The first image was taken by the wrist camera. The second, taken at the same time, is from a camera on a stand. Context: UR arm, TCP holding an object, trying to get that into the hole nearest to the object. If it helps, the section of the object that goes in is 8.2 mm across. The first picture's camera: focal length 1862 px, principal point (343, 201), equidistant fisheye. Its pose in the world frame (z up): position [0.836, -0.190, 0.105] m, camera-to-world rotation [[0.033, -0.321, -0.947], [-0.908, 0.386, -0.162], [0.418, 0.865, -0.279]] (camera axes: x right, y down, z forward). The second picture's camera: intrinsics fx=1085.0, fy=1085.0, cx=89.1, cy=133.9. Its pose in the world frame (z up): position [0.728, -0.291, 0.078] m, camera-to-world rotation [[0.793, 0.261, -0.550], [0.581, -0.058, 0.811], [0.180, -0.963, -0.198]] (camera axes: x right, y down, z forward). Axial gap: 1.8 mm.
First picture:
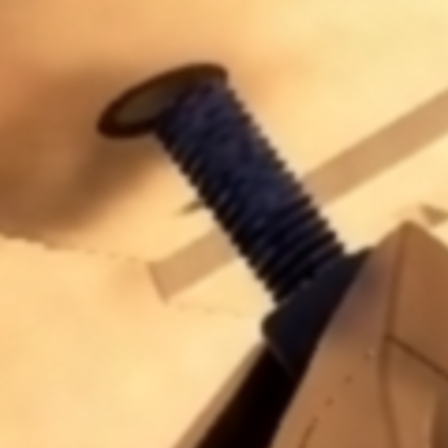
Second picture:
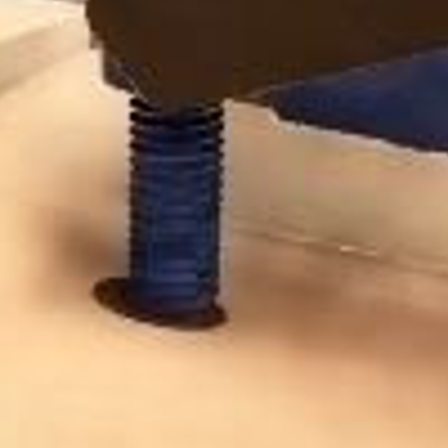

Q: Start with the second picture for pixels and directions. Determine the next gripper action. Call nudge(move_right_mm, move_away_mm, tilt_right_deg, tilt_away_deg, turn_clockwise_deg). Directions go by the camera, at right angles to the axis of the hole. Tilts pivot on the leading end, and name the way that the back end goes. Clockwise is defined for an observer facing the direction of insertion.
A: nudge(-1.1, 2.6, 9, 7, 0)

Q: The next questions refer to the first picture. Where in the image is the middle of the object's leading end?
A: (187, 103)

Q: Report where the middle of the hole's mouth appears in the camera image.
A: (163, 102)

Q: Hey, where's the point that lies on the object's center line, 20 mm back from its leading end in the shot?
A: (317, 288)

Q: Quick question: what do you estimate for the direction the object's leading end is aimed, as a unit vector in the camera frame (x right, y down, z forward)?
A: [-0.57, -0.80, 0.16]

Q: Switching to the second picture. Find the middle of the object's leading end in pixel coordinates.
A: (173, 295)

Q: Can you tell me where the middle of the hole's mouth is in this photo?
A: (159, 302)

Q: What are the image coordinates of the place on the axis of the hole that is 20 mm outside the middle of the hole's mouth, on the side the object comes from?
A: (202, 92)

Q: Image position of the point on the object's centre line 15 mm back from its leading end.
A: (177, 136)

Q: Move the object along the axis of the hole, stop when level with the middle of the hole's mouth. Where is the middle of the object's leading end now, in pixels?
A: (169, 313)

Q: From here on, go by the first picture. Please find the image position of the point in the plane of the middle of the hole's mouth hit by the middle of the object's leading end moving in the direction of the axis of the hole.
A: (179, 85)
